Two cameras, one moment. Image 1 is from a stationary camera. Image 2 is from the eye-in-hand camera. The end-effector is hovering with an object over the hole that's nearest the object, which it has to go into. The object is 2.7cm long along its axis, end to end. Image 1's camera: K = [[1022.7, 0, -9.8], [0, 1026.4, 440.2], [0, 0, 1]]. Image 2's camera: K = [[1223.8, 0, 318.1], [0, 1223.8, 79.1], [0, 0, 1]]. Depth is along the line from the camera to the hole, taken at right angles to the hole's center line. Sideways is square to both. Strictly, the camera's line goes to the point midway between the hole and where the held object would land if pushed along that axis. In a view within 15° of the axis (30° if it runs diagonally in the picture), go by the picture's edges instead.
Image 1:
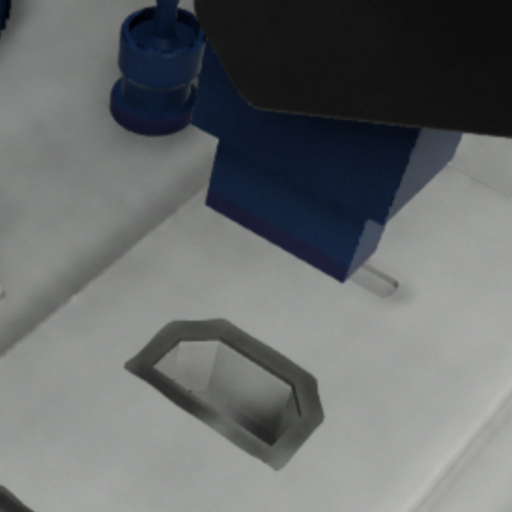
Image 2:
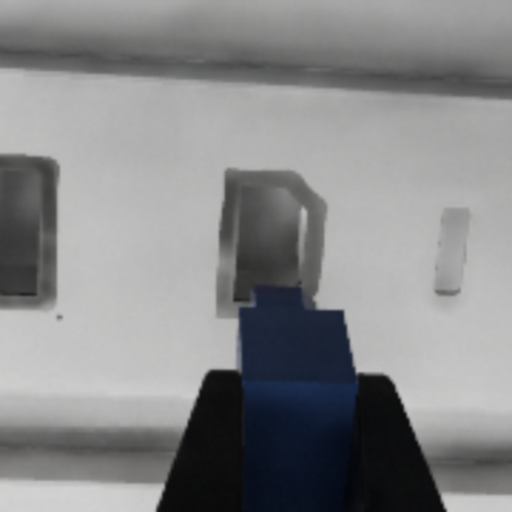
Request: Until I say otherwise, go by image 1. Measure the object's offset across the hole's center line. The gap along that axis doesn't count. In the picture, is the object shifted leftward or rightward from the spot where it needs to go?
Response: It's shifted rightward.
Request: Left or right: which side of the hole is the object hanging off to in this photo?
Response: right
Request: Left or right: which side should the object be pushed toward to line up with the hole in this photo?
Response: left
